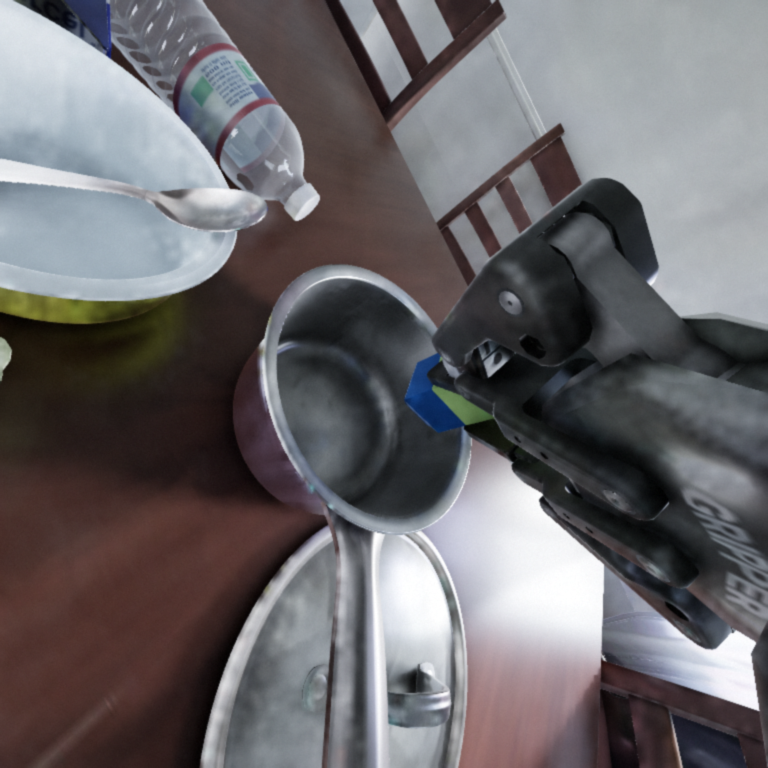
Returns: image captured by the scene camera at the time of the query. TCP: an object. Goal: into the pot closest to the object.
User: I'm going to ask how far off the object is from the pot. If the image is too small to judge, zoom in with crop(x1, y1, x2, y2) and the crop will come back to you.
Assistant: crop(160, 230, 630, 700)
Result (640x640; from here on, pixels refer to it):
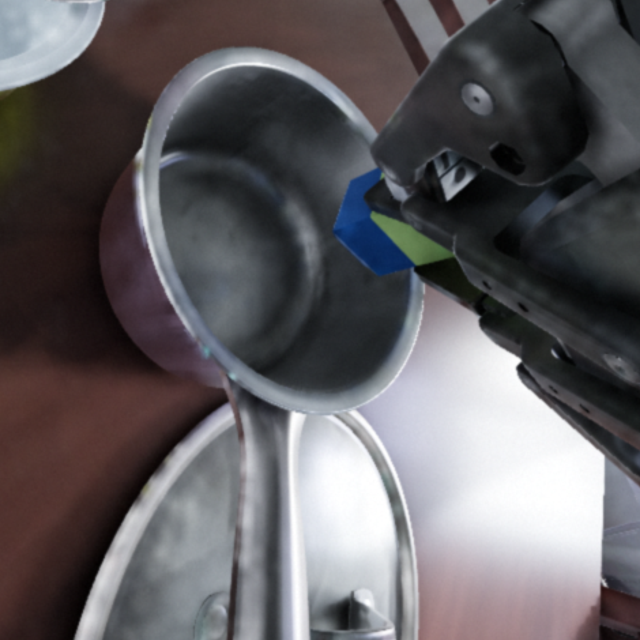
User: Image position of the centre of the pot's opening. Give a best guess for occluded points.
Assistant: x=317, y=212
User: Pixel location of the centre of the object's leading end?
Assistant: x=356, y=230
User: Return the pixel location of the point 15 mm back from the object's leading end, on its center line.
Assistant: x=383, y=220
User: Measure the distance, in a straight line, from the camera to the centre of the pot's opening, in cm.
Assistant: 17.6 cm
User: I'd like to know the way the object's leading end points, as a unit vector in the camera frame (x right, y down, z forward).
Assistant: [-0.69, 0.32, 0.65]
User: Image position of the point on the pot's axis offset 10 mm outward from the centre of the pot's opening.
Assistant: x=334, y=205
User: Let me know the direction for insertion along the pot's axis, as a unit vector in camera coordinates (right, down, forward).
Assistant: [-0.68, 0.32, 0.66]
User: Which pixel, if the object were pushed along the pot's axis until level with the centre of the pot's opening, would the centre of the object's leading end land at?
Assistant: x=352, y=231
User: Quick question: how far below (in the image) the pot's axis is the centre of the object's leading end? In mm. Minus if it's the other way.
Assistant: 13.6
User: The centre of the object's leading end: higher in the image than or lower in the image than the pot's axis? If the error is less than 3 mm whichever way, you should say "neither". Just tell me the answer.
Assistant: Lower
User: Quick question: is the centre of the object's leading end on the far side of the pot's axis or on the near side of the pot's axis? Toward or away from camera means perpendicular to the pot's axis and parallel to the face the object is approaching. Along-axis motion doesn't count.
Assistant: Far side
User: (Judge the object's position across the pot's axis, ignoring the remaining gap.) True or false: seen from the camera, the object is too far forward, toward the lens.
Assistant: False
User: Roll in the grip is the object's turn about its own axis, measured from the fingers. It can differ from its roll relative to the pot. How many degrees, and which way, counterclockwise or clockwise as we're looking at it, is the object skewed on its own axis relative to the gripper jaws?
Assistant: 9 degrees counterclockwise
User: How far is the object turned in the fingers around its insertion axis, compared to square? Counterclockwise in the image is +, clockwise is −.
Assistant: 9°
